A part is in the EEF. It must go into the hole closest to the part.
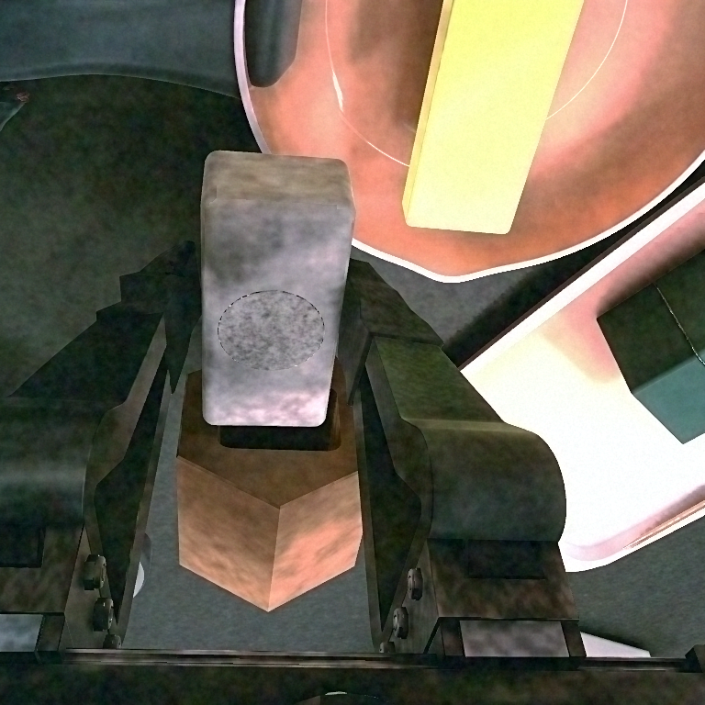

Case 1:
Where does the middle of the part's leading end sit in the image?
[264, 399]
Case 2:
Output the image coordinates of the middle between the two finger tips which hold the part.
[272, 275]
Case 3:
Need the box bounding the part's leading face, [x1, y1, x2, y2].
[203, 369, 323, 430]
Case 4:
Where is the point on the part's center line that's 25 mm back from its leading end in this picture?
[269, 324]
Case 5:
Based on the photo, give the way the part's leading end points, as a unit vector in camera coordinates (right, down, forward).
[-0.12, 0.73, 0.67]
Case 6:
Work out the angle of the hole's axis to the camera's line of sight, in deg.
42.7°
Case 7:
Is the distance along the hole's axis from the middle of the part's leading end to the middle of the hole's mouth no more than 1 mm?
no
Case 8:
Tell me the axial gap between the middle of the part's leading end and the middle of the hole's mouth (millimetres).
4.0 mm
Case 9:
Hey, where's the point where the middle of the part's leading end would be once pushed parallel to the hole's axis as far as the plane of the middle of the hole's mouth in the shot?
[263, 410]
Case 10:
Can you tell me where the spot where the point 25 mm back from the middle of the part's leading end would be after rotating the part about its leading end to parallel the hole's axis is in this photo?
[270, 324]
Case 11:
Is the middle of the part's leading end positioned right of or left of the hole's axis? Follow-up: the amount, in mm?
left, 4.4 mm
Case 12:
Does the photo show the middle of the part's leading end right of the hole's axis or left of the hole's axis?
left
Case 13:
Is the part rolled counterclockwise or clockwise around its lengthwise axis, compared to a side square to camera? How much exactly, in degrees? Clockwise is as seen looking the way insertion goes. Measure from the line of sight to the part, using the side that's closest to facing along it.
counterclockwise, 3.2°
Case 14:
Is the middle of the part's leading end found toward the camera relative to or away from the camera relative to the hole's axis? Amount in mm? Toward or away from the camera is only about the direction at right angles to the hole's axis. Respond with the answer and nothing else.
away, 1.6 mm
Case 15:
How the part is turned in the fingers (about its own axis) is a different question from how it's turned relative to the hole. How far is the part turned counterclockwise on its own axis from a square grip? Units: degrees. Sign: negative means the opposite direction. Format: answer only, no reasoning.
1.1
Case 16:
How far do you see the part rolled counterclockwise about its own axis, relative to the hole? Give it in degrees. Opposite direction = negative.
1.1
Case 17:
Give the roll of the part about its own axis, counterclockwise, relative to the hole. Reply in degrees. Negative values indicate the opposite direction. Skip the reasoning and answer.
1.1
